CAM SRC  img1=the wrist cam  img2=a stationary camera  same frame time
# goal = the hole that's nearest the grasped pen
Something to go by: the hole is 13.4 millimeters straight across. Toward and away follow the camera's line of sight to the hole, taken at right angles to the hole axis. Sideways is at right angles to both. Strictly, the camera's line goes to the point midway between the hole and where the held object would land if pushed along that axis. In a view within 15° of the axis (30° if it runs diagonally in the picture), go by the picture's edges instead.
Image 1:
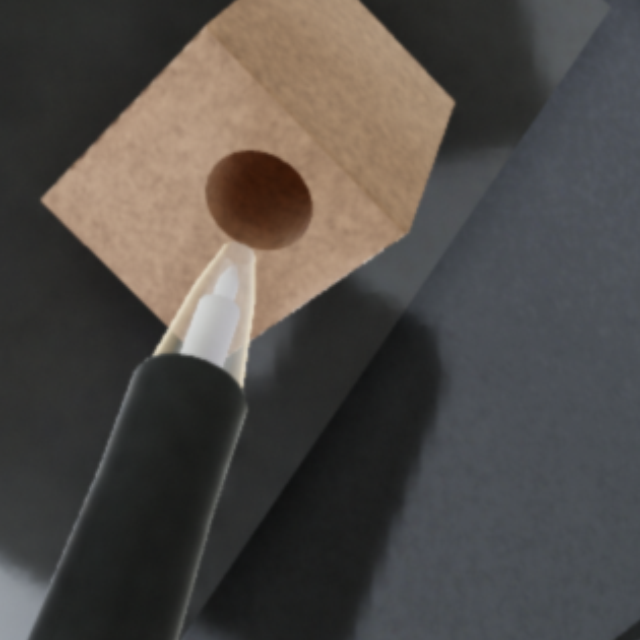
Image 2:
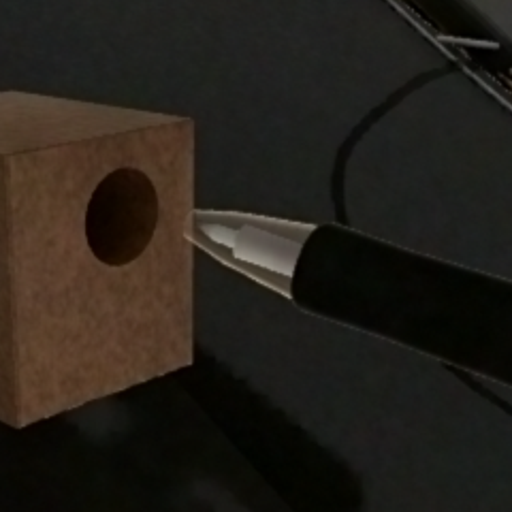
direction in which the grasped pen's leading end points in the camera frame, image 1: [0.29, -0.70, 0.66]
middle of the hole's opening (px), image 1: (257, 201)
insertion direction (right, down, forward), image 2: [-0.66, -0.23, 0.71]
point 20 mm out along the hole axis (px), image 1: (195, 292)
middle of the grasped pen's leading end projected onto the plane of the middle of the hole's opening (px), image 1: (270, 204)

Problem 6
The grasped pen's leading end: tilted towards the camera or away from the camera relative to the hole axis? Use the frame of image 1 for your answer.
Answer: towards
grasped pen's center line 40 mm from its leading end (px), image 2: (496, 328)
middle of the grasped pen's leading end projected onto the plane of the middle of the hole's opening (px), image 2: (129, 208)
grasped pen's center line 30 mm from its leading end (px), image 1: (149, 512)
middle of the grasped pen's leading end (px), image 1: (238, 253)
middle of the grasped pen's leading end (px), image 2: (190, 223)

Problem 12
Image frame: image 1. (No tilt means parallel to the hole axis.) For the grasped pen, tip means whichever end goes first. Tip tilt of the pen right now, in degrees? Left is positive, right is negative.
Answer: +11.2°
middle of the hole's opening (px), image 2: (122, 217)
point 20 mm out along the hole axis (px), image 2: (234, 245)

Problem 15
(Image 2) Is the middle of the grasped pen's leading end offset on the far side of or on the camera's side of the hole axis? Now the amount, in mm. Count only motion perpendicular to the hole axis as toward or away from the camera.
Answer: far side, 0.8 mm

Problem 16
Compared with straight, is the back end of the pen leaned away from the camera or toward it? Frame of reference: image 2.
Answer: Away from the camera

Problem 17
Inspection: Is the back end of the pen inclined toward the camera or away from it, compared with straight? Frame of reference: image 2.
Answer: The back end is inclined 17.1° away from the camera.

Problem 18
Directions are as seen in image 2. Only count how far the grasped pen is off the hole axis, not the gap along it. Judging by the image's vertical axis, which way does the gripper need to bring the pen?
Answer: Down
